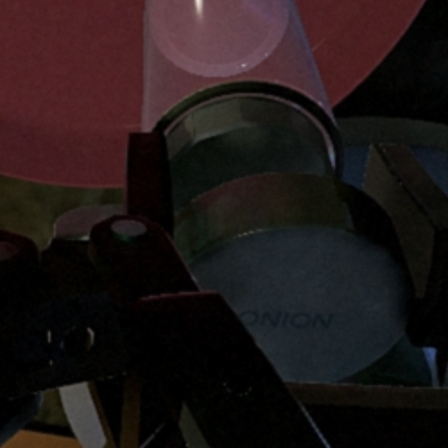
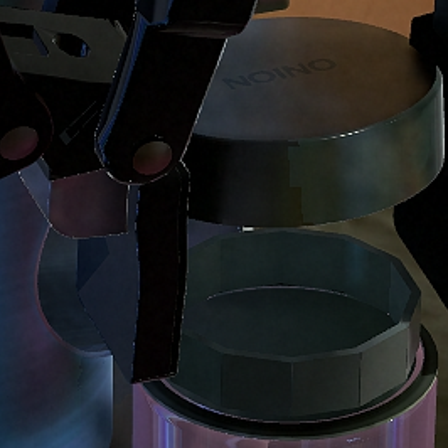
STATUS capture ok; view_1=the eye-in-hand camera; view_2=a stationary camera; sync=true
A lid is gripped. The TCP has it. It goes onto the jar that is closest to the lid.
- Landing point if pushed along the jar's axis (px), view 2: (282, 307)
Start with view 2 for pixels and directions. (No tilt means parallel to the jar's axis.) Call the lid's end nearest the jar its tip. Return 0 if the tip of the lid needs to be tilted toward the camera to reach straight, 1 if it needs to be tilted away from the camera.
1
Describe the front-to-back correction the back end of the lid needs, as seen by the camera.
Leaning toward the camera
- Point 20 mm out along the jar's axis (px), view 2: (290, 166)
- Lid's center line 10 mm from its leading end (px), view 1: (281, 305)
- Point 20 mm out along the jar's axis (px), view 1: (256, 264)
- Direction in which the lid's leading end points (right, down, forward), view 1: [0.01, -0.63, 0.78]
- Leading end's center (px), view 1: (273, 261)
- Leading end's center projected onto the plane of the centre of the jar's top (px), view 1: (259, 184)
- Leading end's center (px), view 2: (285, 161)
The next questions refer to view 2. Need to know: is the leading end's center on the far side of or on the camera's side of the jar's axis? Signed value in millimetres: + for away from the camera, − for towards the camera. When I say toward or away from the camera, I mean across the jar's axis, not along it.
-4.3
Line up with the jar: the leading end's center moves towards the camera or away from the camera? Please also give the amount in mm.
4.3 mm away
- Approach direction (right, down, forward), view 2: [-0.02, 0.88, 0.47]
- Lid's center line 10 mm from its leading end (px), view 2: (282, 93)
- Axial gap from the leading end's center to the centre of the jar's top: 23.1 mm
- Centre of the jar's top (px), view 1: (246, 198)
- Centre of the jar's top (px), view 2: (287, 292)
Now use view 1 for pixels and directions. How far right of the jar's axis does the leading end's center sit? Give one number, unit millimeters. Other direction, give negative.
3.2
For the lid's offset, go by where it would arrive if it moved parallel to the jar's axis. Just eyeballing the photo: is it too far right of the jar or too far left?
It's too far right.
